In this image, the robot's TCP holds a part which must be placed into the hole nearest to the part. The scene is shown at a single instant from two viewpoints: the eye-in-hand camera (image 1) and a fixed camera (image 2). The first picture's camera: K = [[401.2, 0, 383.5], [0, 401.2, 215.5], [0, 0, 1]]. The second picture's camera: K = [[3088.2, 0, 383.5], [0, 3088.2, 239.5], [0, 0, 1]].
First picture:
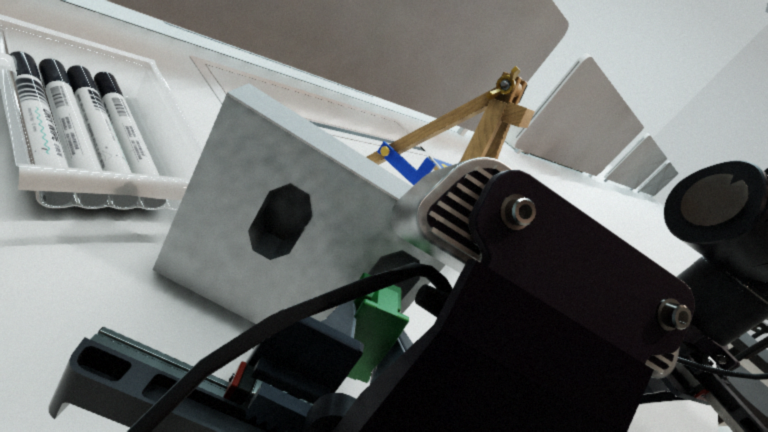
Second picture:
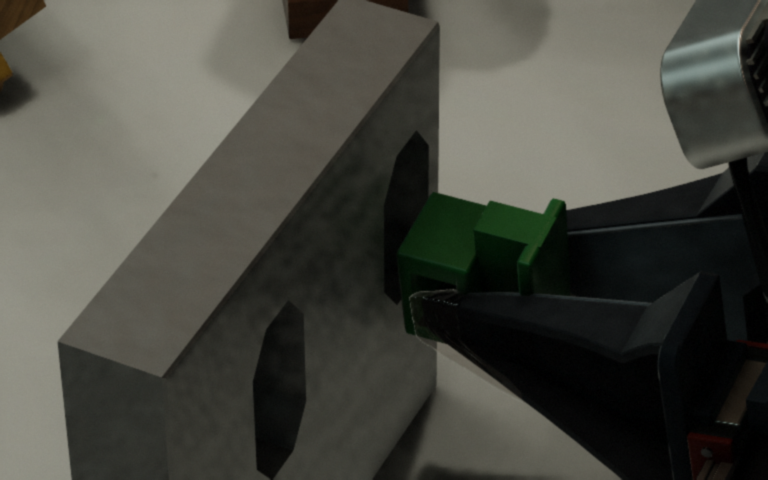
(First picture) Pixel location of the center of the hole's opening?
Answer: [386, 285]
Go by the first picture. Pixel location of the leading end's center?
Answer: [371, 298]
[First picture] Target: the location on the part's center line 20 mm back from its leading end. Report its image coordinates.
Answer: [368, 324]
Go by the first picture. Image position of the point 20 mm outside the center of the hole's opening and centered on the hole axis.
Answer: [382, 310]
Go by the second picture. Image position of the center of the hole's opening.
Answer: [406, 219]
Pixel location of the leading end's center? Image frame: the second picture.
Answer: [417, 261]
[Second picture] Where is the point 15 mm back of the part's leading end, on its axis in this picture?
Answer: [476, 277]
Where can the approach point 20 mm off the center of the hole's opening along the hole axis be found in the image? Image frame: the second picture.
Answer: [485, 244]
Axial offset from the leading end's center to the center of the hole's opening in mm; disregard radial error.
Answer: 4 mm
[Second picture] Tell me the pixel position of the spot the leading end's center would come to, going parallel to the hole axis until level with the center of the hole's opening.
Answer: [400, 256]
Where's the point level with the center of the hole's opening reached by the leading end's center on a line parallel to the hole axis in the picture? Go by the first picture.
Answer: [372, 293]
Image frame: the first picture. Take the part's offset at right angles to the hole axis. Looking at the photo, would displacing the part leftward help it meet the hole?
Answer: No
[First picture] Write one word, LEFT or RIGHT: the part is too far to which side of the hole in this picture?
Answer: LEFT
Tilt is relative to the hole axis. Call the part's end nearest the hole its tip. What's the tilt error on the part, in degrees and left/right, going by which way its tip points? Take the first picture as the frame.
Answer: 2.4° left
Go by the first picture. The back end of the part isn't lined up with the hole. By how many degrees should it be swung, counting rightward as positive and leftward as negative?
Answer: -2.4°
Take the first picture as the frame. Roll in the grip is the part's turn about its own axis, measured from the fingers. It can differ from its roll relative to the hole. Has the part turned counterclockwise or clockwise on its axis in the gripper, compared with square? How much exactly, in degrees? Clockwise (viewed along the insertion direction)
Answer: 6.1° counterclockwise
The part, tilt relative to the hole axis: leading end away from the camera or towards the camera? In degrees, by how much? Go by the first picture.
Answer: 1.1° away
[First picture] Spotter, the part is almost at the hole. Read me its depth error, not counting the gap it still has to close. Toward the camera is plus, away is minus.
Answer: -7 mm
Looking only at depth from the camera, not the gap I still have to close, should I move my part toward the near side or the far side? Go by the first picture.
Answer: Toward the near side.
